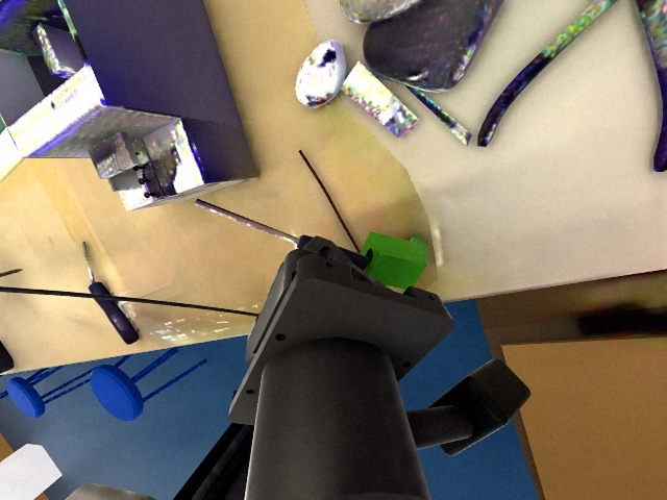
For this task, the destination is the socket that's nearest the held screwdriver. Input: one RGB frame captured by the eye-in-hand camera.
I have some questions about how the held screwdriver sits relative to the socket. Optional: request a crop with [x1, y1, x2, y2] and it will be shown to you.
[290, 210, 400, 320]
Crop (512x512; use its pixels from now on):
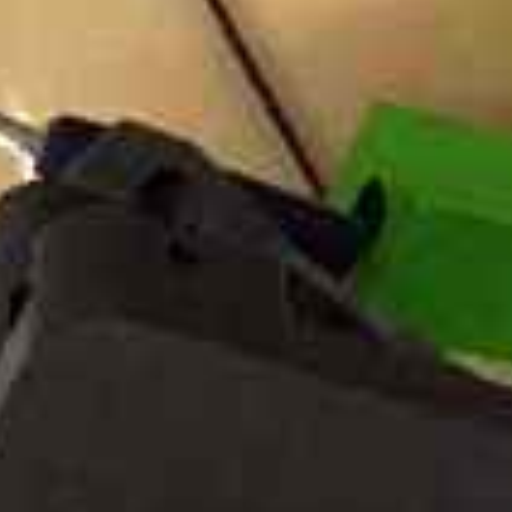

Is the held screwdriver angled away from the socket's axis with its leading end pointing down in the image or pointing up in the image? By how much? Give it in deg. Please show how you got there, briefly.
Leading end at (351, 253)
50 mm back along its center line: (76, 154)
If it were straight, that would be at (65, 191)
The difference has a component of 38.8 px up in the image
At about 6.35 px/mm, that's 38.8 / 6.35 = 6.1 mm
Its back end leans asin(6.1 / 50) = 7° that way, so its leading end points down in the image
Answer: down, 7°

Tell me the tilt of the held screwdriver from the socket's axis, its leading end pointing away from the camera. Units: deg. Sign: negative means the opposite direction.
+1

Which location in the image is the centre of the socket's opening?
(366, 219)

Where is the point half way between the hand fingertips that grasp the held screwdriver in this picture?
(135, 173)

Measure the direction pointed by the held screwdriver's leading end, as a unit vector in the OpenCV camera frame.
[0.91, 0.33, 0.27]

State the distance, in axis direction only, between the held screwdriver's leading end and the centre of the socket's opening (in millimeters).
1.6 mm

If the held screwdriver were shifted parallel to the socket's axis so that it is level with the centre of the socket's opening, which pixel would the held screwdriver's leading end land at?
(360, 255)
